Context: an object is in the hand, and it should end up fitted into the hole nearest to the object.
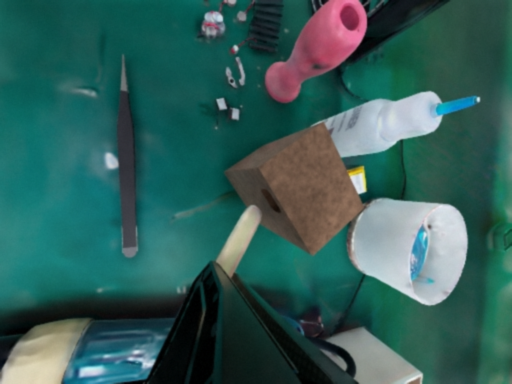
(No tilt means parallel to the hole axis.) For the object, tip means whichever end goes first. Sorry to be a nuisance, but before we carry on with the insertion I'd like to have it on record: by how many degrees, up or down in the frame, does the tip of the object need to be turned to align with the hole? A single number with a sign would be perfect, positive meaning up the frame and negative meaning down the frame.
-22°
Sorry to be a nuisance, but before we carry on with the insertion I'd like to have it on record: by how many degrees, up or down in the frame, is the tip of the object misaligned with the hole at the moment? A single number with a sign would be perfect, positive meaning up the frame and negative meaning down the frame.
+22°
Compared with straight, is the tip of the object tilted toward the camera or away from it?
The tip is tilted 5° away from the camera.
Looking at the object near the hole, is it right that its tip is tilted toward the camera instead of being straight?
No
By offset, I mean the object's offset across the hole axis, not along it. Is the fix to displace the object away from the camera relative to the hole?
No
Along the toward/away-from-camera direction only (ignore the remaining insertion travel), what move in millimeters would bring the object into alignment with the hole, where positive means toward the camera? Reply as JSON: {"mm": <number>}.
{"mm": 4}
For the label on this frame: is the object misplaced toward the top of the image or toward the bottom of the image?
Top
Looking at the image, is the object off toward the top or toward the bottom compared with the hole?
It's off toward the top of the image.
